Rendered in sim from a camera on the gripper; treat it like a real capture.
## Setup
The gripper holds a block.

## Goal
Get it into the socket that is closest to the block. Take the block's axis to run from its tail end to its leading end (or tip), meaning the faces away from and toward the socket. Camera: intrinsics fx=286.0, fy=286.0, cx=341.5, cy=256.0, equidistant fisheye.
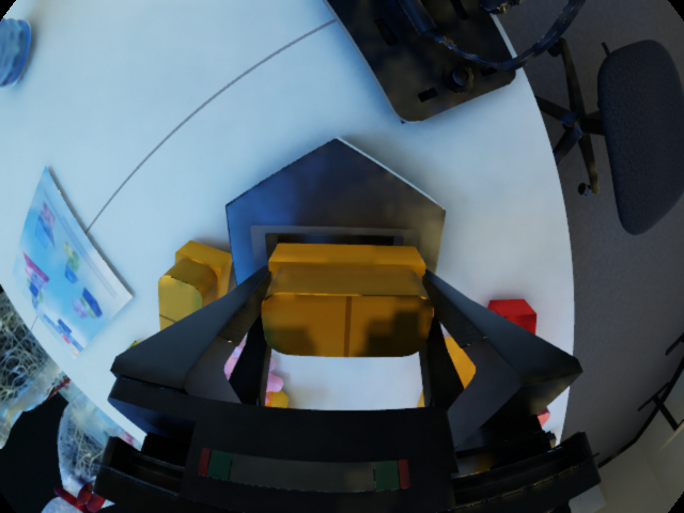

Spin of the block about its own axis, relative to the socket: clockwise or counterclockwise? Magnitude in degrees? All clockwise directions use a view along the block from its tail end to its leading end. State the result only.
0°
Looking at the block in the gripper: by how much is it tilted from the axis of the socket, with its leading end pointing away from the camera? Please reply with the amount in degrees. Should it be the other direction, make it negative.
1
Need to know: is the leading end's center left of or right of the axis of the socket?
Right
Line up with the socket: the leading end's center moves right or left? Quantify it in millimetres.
Left, 6.0 mm
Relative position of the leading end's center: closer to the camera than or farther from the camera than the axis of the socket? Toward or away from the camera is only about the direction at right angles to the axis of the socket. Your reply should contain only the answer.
Farther
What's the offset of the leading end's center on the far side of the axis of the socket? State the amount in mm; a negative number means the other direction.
2.9
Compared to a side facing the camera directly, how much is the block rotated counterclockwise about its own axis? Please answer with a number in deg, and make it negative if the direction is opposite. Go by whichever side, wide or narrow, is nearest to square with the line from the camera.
-3
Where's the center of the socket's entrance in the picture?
(333, 265)
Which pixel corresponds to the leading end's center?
(346, 275)
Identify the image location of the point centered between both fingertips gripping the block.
(346, 279)
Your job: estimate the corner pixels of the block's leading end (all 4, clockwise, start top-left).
(277, 242), (416, 246), (407, 303), (281, 300)
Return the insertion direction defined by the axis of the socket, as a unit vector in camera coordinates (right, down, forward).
[0.01, -0.42, 0.91]
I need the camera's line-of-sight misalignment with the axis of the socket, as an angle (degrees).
27°
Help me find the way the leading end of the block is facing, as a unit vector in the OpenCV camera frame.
[0.00, -0.42, 0.91]
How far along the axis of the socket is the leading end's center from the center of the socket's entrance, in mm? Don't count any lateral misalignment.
3.2 mm
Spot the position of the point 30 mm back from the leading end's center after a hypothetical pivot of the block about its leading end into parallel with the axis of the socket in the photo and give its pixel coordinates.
(345, 313)
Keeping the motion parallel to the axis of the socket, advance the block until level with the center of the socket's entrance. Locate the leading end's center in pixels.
(346, 271)
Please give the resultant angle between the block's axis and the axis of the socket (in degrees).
1°
